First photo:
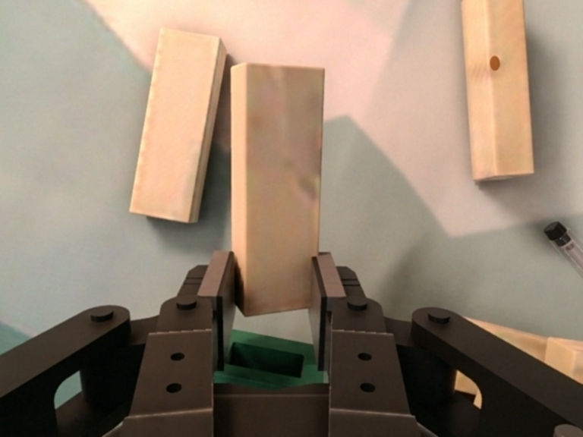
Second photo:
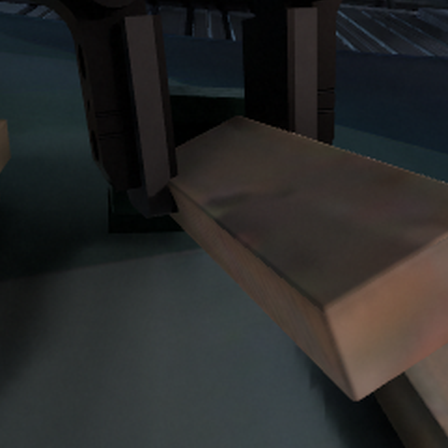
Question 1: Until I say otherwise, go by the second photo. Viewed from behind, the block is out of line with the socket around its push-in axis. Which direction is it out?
Counterclockwise
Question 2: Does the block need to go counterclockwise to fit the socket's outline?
No
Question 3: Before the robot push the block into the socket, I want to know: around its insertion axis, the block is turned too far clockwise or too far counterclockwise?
Too far counterclockwise
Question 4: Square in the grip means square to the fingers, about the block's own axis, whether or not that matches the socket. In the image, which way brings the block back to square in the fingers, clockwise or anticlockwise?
clockwise
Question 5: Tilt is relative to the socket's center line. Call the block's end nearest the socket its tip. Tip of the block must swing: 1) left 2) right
2
